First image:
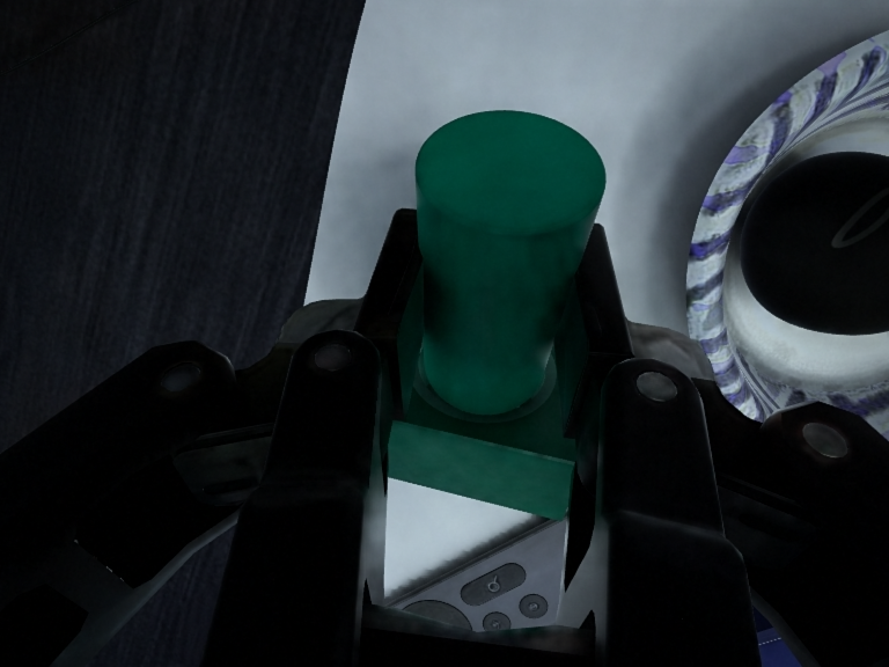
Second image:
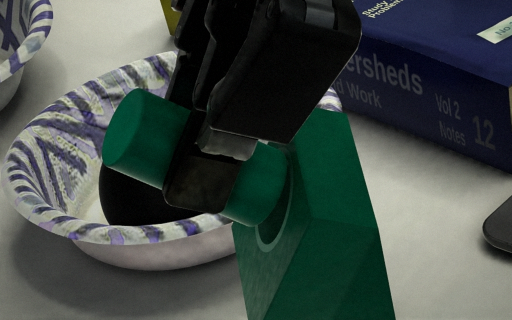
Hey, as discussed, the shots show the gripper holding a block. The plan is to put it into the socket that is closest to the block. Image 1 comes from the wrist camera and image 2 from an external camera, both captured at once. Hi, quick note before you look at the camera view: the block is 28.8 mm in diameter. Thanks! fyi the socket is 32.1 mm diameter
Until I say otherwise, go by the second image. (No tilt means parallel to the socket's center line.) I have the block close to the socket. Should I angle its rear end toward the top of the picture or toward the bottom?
Bottom

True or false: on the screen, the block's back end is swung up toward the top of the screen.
True

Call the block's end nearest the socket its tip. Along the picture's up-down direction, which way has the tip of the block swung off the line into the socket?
Downward

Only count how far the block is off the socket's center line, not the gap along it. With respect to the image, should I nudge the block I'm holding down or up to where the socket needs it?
down

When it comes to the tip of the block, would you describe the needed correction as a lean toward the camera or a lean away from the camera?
Toward

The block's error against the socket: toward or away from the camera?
Toward

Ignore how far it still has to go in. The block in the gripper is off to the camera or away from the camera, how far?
To the camera, 1.5 mm.
